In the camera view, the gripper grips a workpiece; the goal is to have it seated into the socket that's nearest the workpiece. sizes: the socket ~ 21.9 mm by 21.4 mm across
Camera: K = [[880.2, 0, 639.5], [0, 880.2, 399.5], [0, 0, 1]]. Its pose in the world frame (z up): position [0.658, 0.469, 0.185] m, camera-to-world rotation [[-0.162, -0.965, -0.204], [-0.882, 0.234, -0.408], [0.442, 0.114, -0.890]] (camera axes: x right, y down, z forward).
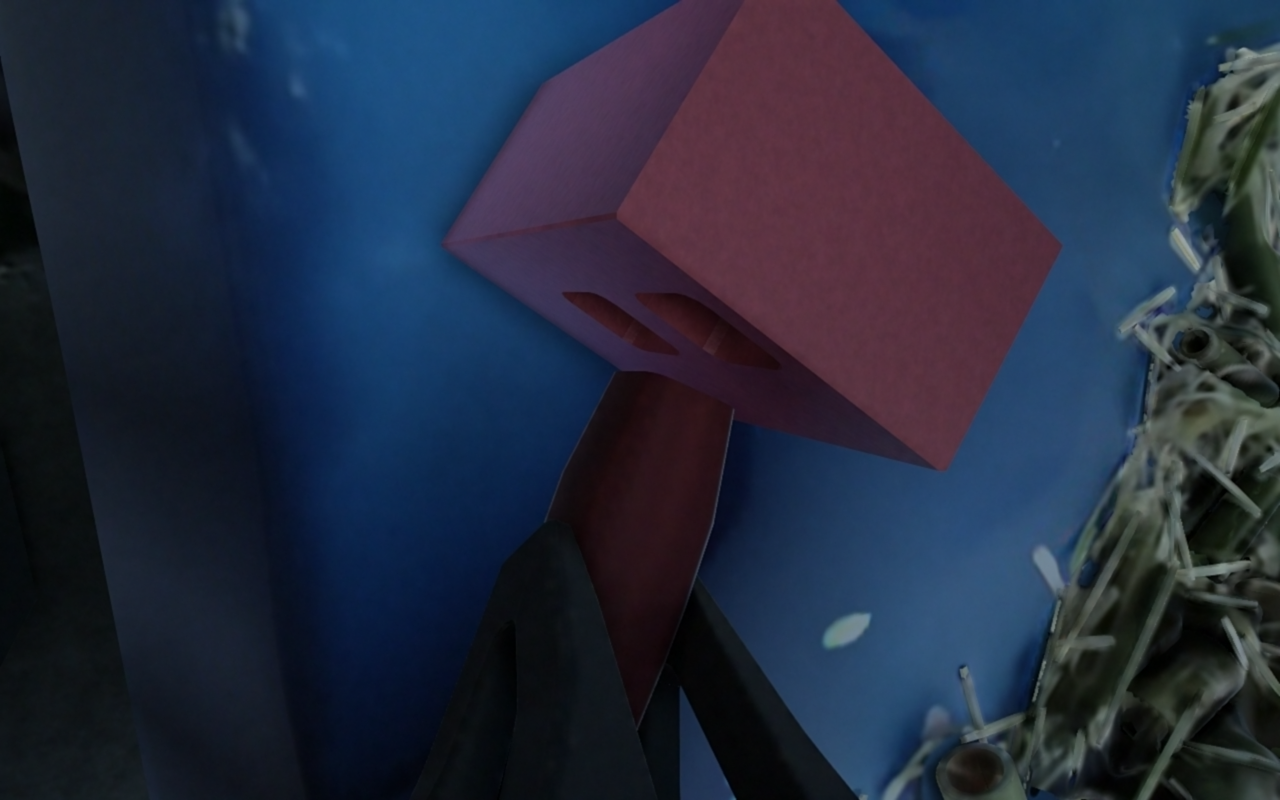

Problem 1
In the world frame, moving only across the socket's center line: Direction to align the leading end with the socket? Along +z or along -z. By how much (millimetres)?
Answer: -z, 2 mm

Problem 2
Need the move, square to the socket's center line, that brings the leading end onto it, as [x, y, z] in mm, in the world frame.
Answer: [-0.7, -0.7, -2.2]

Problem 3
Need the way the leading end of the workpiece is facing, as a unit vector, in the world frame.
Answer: [0.82, -0.57, -0.09]

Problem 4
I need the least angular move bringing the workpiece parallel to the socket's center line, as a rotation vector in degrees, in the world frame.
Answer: [-4, -4, -9]

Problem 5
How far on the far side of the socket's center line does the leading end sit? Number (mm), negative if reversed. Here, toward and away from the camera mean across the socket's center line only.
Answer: -2

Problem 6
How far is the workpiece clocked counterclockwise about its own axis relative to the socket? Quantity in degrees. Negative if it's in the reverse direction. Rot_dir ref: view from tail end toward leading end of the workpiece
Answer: 0

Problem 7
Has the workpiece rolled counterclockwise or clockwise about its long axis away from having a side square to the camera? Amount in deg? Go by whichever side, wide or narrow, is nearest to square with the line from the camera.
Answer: clockwise, 29°

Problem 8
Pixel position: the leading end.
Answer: (673, 390)

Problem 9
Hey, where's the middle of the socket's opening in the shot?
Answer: (706, 331)

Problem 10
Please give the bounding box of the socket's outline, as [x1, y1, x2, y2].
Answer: [626, 292, 793, 372]

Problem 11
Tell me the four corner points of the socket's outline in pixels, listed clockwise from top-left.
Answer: (626, 292), (690, 293), (793, 372), (720, 362)

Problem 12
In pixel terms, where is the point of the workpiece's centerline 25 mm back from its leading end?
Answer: (619, 545)

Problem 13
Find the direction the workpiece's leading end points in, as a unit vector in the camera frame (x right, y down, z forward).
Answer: [0.33, -0.93, 0.14]

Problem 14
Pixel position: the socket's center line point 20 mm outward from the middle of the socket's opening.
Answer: (644, 440)

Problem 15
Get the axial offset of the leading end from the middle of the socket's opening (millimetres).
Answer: 11 mm

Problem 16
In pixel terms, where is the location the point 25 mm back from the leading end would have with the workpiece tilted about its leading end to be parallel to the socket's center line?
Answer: (591, 532)

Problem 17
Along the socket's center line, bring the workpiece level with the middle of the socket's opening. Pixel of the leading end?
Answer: (709, 328)
